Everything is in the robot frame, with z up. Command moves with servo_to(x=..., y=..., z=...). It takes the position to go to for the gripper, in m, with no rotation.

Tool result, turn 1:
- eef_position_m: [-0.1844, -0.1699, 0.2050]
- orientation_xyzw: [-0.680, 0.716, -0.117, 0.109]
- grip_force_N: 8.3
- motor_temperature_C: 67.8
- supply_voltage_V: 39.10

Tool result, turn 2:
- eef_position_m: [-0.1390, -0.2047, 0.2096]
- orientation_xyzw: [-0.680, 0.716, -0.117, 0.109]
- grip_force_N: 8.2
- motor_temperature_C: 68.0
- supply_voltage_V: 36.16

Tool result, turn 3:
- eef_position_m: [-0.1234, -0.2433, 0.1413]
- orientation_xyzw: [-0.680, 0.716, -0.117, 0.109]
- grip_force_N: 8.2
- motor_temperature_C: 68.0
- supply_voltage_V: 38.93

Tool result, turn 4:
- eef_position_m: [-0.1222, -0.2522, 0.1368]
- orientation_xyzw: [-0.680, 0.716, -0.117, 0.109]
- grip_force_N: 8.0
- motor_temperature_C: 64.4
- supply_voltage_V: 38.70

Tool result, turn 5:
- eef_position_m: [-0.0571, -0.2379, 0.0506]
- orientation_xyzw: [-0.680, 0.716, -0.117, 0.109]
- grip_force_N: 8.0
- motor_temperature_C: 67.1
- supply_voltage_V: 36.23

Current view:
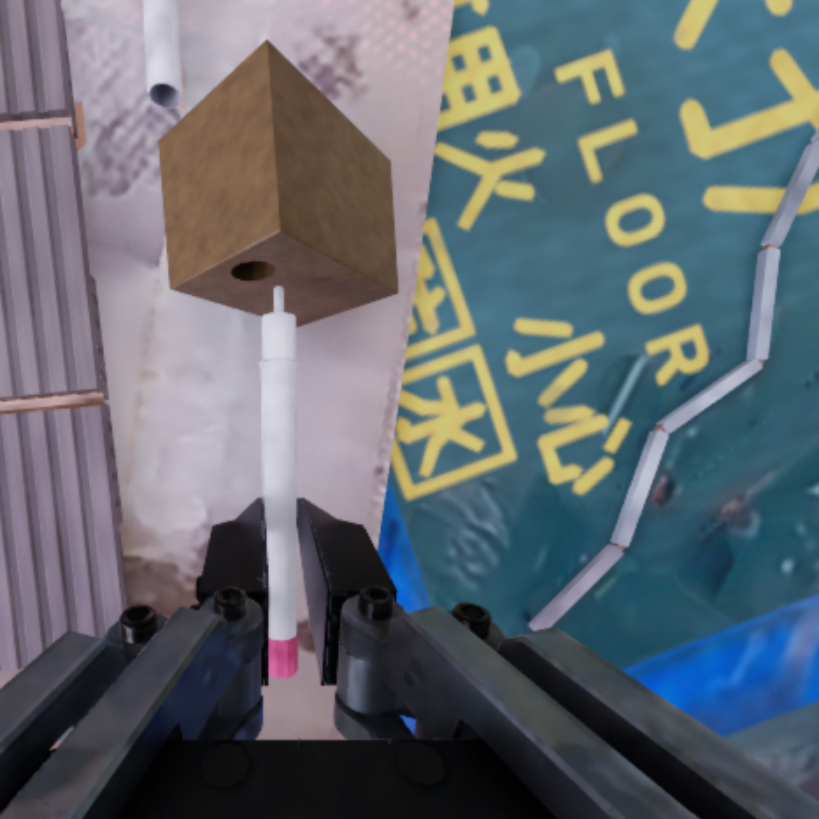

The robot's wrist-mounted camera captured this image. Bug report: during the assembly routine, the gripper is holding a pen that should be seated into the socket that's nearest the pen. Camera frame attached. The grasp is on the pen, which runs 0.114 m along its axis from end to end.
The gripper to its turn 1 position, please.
servo_to(x=-0.1844, y=-0.1699, z=0.2050)
